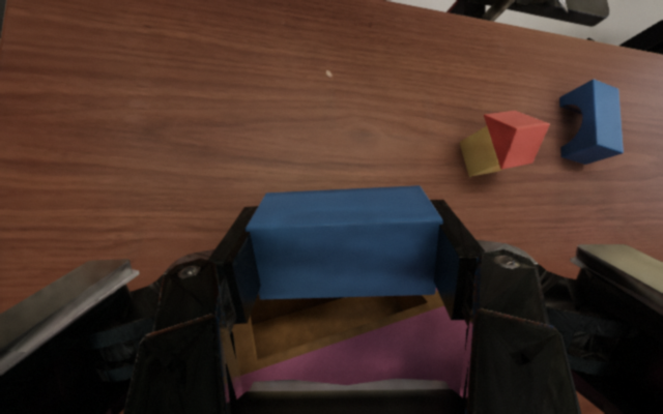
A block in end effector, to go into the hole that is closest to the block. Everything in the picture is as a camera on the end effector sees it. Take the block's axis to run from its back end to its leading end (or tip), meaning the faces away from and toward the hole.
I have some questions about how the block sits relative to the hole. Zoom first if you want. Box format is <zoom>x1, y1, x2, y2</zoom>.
<zoom>190, 64, 540, 414</zoom>
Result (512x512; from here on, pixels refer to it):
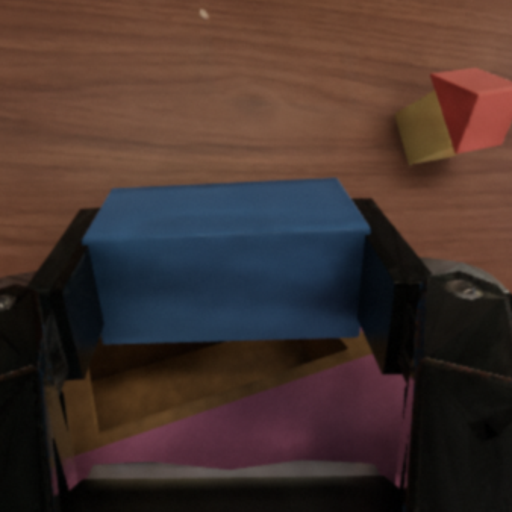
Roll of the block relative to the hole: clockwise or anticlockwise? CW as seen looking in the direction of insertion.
Clockwise
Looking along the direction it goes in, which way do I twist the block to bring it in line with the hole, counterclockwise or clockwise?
Twist it 22° counterclockwise.
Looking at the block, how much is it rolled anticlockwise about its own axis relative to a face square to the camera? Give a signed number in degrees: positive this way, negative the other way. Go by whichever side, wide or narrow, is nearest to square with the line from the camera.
-1
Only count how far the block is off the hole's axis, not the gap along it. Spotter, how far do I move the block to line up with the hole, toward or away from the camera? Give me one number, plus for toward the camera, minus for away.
+2.0 mm
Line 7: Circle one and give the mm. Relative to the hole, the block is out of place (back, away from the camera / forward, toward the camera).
Back, away from the camera, 2.0 mm
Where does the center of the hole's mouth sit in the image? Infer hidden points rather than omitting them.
[209, 342]
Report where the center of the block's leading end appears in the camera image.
[228, 304]
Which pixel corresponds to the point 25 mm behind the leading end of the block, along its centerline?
[224, 218]
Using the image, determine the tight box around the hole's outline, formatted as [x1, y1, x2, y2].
[80, 281, 349, 433]
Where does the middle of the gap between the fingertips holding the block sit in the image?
[225, 230]
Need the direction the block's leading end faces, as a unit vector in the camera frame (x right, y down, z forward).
[0.06, 0.90, 0.42]
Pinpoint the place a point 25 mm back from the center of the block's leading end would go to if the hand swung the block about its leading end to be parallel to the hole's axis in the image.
[224, 217]
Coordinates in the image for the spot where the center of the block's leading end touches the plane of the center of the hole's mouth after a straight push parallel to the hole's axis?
[229, 336]
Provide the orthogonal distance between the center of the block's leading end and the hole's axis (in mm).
5.8 mm
